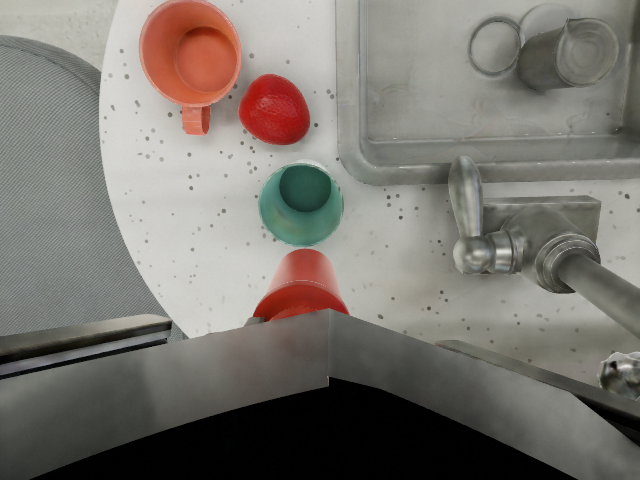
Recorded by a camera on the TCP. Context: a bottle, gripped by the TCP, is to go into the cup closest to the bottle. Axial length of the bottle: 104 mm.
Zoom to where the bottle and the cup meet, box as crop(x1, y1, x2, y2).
crop(170, 130, 430, 390)
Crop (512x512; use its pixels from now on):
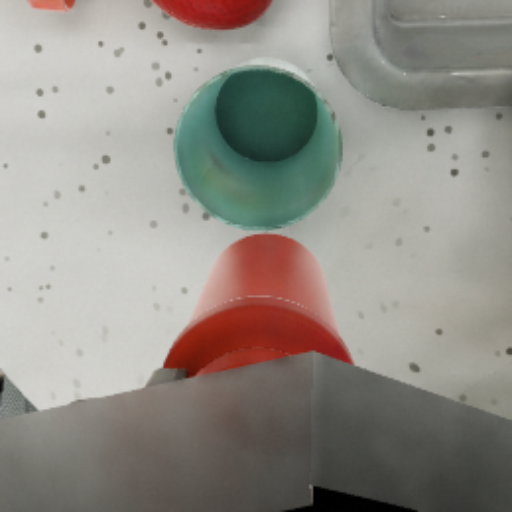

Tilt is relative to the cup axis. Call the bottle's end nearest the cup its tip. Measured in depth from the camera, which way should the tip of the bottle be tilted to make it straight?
Toward the camera

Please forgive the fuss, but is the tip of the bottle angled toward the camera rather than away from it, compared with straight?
No
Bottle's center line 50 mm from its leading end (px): (261, 357)
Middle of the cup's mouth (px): (258, 150)

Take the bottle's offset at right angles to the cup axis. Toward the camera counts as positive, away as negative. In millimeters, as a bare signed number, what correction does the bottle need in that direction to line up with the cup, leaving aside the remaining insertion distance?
30

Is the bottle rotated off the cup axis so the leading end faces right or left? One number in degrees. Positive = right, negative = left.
-0.2
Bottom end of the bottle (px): (266, 290)
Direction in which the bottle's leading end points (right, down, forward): [-0.01, -0.20, 0.98]

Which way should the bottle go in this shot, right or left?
It should go left.

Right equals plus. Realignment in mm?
-8 mm
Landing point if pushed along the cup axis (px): (270, 252)
